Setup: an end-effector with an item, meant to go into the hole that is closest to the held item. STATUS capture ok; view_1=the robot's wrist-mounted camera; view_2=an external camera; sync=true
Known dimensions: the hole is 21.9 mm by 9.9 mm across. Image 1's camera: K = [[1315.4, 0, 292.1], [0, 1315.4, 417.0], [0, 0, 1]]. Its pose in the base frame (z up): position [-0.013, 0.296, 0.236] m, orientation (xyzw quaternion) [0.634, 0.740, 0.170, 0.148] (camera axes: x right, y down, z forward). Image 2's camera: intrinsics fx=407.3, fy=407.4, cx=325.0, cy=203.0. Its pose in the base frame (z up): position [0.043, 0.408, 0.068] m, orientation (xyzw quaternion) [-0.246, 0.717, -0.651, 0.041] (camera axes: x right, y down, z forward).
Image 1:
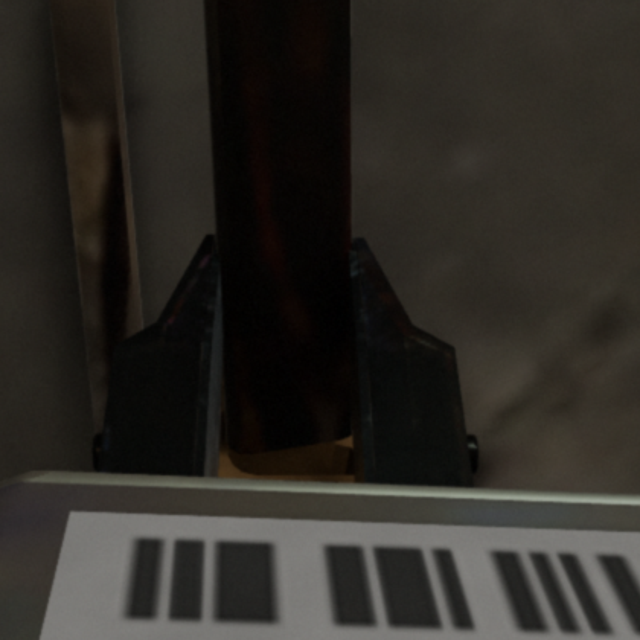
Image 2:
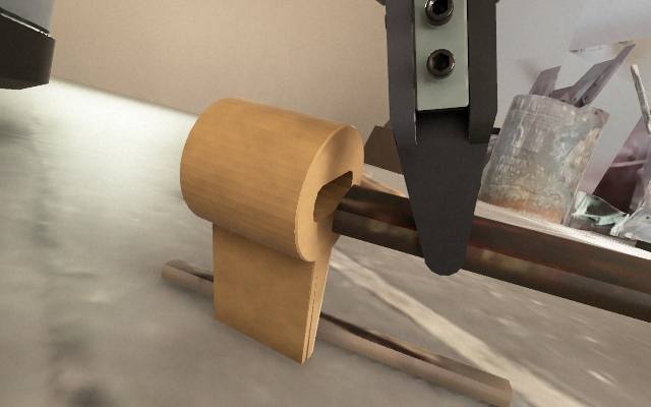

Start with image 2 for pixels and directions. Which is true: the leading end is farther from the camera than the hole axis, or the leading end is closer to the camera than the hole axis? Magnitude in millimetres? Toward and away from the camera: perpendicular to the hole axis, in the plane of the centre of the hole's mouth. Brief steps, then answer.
Image 2: leading end at (343, 206), hole at (334, 195)
Image 1: leading end at (289, 435), hole at (297, 459)
Let g be the gap along the axis, d the offset away from image 2's camera, and s the offset downward in image 2
s ≈ 2.0 mm
In image 2 it looks 3.2 mm out along the axis: 0.93 g + 0.37 d = 3.2
In image 1 it looks -1.9 mm across the axis (right is positive): -1.0 d + 0.06 s = -1.9
Solving: g = 2.6 mm, d = 2.0 mm
Final answer: 2.0 mm farther
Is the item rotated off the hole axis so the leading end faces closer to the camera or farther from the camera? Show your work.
If it were straight, the item would be seen about 70° from end-on
It's seen about 80° from end-on
Its tail end leans 80 - 70 = 10° farther from the camera, so its leading end points closer to the camera
Final answer: closer
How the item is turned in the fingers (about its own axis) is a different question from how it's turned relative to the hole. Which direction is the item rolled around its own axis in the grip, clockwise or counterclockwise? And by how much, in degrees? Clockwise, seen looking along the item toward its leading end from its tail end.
17 degrees counterclockwise
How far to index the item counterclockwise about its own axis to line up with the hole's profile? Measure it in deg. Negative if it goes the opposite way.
-1
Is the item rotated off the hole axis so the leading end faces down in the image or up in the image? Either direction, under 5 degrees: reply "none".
none
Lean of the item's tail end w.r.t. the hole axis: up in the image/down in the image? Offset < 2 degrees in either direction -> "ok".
up
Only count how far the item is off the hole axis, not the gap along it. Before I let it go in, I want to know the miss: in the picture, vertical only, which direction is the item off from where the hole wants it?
Down
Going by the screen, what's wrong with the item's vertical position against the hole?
It's low
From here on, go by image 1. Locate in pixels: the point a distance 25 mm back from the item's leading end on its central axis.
(286, 287)
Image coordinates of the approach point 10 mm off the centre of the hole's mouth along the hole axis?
(307, 401)
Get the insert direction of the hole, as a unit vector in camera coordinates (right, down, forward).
[-0.15, 0.89, 0.43]
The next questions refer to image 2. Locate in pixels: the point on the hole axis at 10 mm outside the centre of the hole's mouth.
(369, 206)
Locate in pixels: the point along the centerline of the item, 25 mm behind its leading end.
(439, 232)
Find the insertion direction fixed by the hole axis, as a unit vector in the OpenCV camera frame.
[-0.88, -0.30, 0.38]
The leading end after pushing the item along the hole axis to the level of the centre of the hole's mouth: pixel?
(334, 203)
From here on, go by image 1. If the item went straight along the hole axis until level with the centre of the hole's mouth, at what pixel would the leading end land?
(287, 451)
